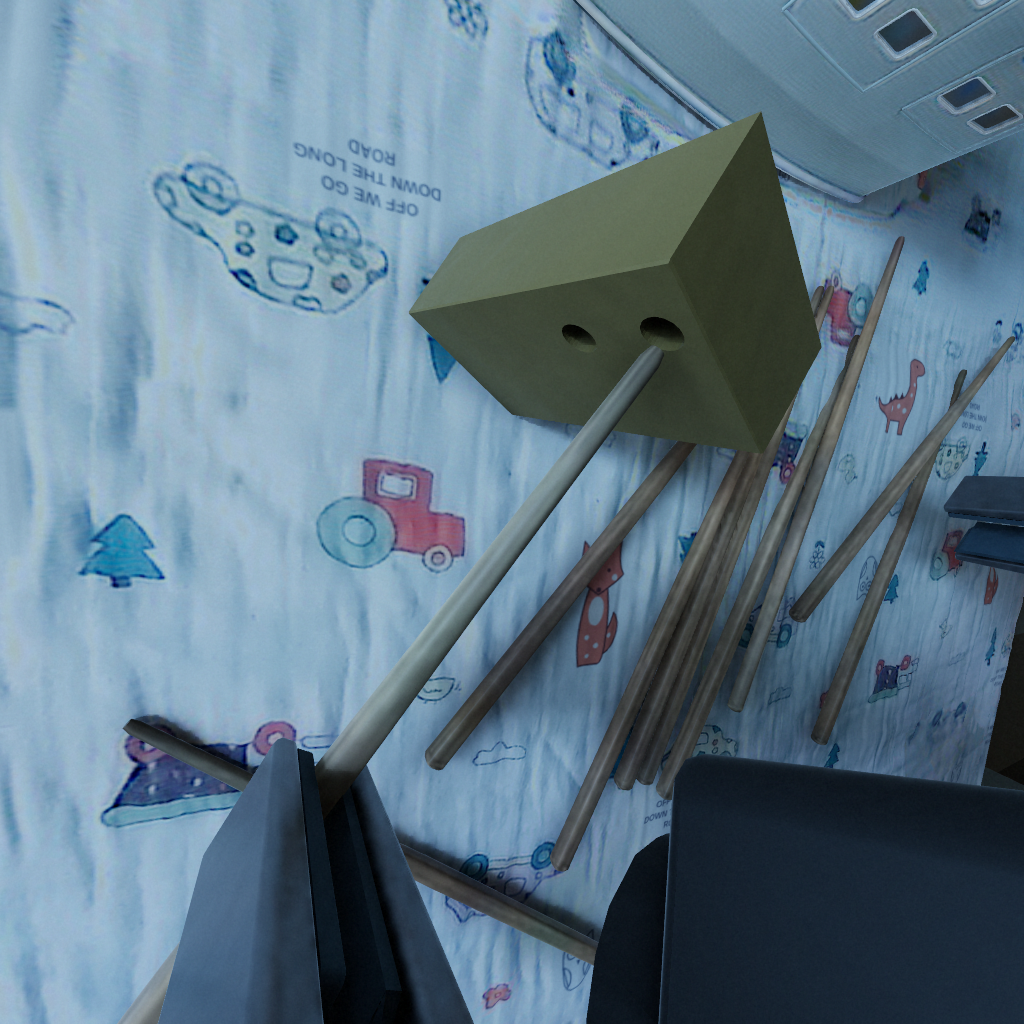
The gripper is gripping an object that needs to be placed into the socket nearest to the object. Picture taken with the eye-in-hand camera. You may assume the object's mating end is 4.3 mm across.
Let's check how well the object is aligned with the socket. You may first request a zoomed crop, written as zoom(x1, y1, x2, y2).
zoom(520, 270, 750, 500)
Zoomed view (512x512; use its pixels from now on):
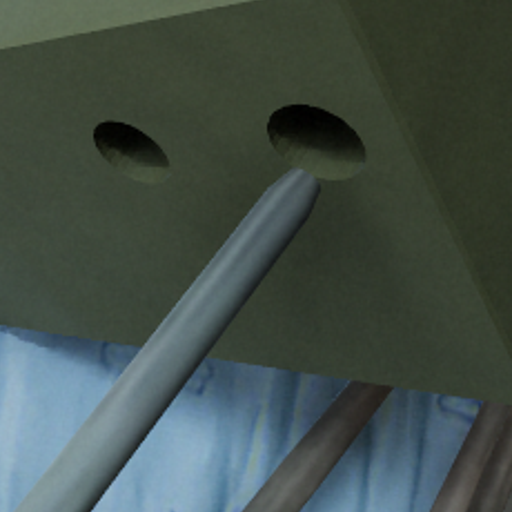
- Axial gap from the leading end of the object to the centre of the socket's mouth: 3.2 mm

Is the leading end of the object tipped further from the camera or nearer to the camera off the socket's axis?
Nearer

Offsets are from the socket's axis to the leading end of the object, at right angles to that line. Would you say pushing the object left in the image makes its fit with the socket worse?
No
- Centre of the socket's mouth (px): [315, 143]
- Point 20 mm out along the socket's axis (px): [178, 370]

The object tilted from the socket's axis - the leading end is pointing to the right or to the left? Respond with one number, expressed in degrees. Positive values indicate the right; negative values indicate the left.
6

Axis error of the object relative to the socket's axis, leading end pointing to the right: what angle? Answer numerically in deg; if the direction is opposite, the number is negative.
6
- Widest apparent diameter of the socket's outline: 106 px
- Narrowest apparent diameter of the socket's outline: 65 px
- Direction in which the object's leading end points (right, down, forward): [0.60, -0.79, -0.07]
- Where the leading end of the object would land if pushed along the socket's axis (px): [327, 144]

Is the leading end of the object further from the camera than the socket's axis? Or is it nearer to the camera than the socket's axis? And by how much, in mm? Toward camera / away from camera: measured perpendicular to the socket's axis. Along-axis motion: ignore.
Nearer, 0.6 mm
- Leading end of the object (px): [305, 180]
